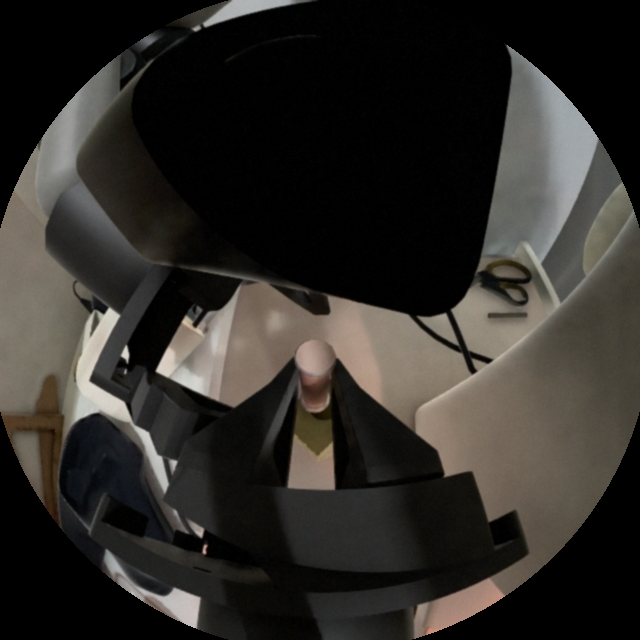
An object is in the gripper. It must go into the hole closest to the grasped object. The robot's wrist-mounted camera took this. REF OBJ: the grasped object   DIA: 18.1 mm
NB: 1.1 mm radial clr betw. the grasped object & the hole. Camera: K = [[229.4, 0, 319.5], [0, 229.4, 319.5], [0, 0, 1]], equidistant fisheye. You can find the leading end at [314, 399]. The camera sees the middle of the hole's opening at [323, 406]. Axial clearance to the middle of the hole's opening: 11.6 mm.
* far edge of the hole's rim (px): [324, 392]
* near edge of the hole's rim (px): [323, 420]
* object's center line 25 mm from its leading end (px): [315, 382]
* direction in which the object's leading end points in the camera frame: [-0.02, 0.65, 0.76]
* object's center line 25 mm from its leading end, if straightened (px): [314, 382]
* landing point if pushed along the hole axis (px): [314, 405]

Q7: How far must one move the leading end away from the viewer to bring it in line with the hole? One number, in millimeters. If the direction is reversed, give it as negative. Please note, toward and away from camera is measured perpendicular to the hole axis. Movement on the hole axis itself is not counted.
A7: -1

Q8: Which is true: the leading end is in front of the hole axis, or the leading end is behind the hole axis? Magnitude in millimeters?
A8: 1 mm behind

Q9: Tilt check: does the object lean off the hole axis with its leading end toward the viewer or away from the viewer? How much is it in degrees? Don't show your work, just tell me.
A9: 0°
